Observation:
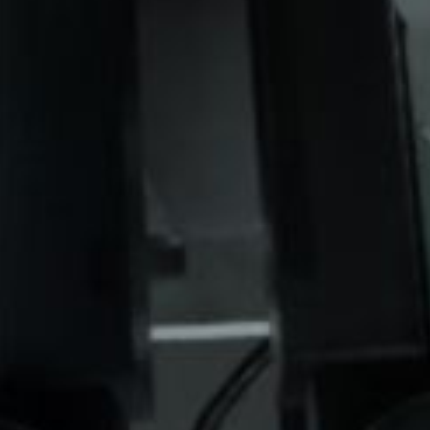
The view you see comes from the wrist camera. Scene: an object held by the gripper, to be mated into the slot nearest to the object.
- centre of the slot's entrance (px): (121, 258)
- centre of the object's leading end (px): (215, 228)
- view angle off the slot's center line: 5.0°
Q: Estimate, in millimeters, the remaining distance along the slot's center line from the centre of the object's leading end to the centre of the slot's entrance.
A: Unclear when looking along the axis: probably 8 to 26 mm. A look from the side would help.
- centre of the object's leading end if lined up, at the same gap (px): (108, 241)
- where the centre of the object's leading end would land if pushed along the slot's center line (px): (216, 247)
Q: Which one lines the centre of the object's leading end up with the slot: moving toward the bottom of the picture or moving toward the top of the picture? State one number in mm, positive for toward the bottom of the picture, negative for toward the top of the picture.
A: 1.0
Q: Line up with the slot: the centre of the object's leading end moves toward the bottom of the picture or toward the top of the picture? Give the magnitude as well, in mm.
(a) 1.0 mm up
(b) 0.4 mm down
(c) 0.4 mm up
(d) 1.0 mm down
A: d
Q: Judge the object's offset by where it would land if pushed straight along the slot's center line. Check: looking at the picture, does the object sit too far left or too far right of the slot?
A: Too far right
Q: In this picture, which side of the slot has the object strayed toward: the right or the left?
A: It has strayed toward the right.
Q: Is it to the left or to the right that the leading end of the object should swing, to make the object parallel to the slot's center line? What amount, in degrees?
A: 2.5° left
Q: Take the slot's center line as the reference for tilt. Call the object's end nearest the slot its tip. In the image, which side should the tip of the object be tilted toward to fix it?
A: Left
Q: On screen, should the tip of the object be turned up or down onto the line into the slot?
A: up
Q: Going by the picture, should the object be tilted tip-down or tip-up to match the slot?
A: tip-up
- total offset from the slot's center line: 8.7 mm
